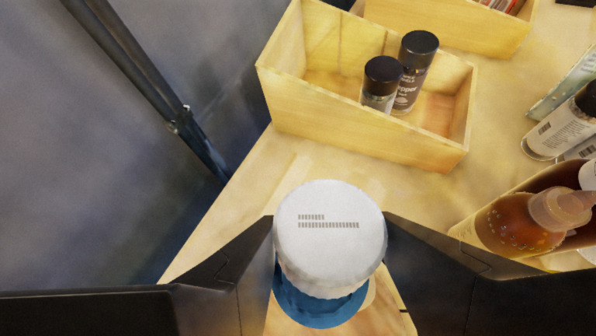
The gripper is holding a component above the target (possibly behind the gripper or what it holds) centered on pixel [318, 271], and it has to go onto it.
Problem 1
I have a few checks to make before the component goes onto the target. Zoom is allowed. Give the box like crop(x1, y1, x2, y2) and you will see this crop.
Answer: crop(210, 86, 460, 336)
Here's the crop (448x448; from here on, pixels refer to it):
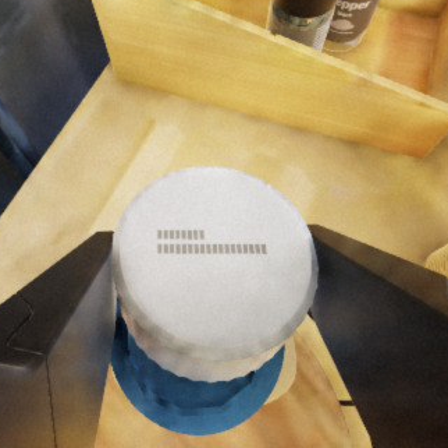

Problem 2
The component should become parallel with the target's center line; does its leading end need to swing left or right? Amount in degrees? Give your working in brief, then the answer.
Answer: Leading end at [205, 287]
20 mm back along its center line: [213, 251]
If it were straight, that would be at [204, 269]
The difference has a component of 10.1 px right
At about 5.05 px/mm, that's 10.1 / 5.05 = 2.0 mm
Its rear end leans asin(2.0 / 20) = 6° that way, so its leading end points left
So: right, 6°

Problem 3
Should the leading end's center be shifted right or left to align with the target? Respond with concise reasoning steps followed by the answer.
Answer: Leading end at [205, 287], target at [194, 332]
Gap along the axis ≈ 4.6 mm
Pushed straight on, it lands at [205, 290]
Its miss has a component of 13.1 px right
Scale that way ≈ 4.19 px/mm
Offset = 13.1 / 4.19 = 3.1 mm
So: left

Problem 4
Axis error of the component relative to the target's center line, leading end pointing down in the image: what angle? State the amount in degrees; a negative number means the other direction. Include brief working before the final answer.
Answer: Leading end at [205, 287]
20 mm back along its center line: [213, 251]
If it were straight, that would be at [204, 269]
The difference has a component of 17.9 px up in the image
At about 5.06 px/mm, that's 17.9 / 5.06 = 3.5 mm
Its rear end leans asin(3.5 / 20) = 10° that way, so its leading end points down in the image
So: 10

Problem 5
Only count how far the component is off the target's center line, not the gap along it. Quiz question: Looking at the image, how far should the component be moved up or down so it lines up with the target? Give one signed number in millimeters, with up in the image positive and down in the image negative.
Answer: -9.3 mm

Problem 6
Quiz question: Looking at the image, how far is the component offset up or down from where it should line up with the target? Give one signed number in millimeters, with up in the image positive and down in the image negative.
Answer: +9.3 mm

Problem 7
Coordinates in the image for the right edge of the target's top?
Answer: [270, 331]

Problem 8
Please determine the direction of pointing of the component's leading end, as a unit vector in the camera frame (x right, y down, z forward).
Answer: [0.00, 0.60, 0.80]

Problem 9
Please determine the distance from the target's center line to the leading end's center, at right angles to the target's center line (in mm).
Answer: 9.8 mm
